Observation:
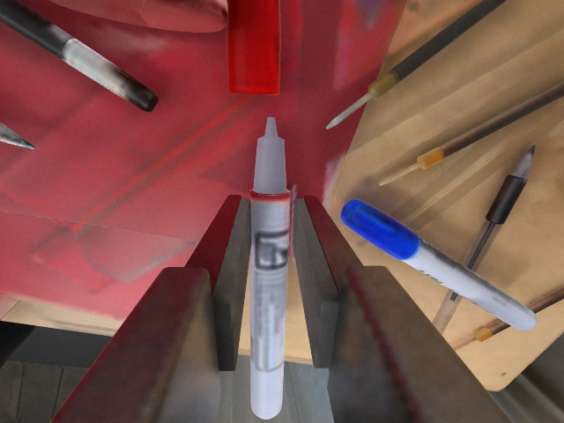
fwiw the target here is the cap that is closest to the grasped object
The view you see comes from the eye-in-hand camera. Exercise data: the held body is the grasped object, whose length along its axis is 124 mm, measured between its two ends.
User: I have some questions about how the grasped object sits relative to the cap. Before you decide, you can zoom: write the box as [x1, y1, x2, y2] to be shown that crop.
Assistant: [180, 40, 350, 210]
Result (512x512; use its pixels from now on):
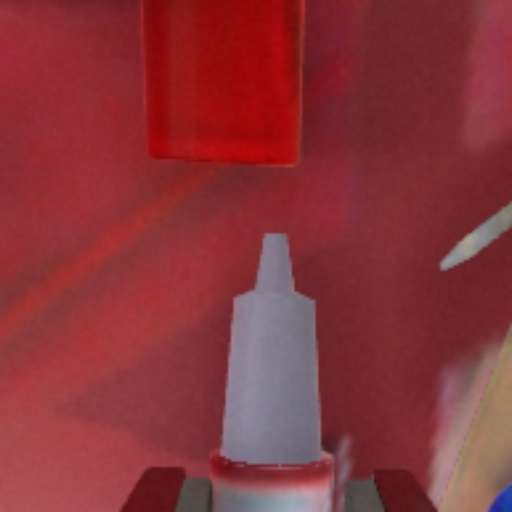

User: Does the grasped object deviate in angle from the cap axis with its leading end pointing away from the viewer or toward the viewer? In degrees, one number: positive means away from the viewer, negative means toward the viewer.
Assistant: 9.4

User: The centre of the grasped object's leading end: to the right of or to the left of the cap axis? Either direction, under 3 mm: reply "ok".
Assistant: Right

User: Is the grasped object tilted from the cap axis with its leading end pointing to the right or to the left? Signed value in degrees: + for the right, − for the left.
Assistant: 0.1
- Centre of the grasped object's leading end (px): (275, 234)
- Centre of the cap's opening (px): (224, 163)
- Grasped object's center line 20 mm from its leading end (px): (270, 417)
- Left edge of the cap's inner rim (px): (158, 159)
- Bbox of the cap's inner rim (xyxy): [158, 159, 288, 166]
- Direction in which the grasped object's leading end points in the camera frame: [0.04, -0.96, -0.27]
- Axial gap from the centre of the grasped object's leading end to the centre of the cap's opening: 6.8 mm
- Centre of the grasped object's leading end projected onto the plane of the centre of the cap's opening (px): (278, 166)
